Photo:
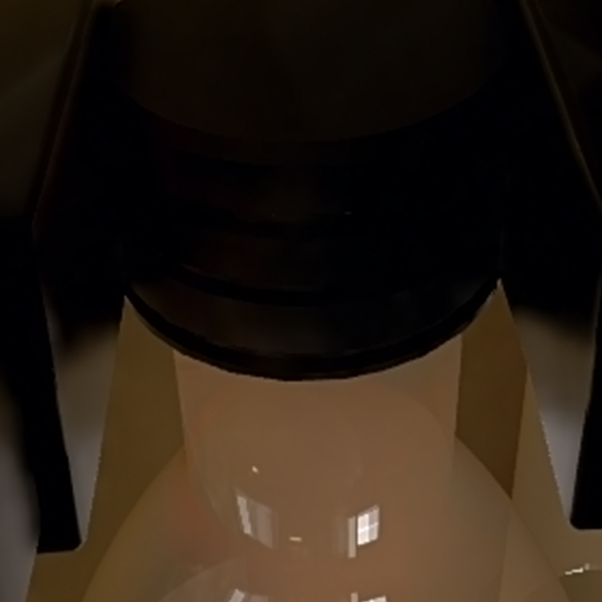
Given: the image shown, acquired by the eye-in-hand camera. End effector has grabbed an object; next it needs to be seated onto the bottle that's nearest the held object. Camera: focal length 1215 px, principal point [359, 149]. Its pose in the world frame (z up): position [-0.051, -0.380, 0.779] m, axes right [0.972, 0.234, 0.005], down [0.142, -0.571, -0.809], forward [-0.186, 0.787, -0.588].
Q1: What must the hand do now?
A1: Shift the object 4.8 mm away from the camera. Then push it straight on.
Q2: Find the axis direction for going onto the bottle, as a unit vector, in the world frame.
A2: [0.00, 0.00, -1.00]
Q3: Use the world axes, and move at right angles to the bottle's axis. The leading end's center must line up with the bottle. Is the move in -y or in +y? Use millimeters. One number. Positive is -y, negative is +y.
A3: -4.7
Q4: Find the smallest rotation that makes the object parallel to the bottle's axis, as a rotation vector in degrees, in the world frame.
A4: [1, 1, 0]
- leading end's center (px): [311, 243]
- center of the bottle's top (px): [318, 333]
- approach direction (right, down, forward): [-0.01, 0.81, 0.59]
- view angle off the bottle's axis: 45.4°
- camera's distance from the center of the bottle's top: 10.7 cm
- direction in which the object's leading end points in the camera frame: [0.00, 0.82, 0.57]
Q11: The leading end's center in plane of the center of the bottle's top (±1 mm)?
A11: no
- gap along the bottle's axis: 14.3 mm
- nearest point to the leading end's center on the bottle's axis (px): [315, 205]
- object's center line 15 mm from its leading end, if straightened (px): [307, 79]
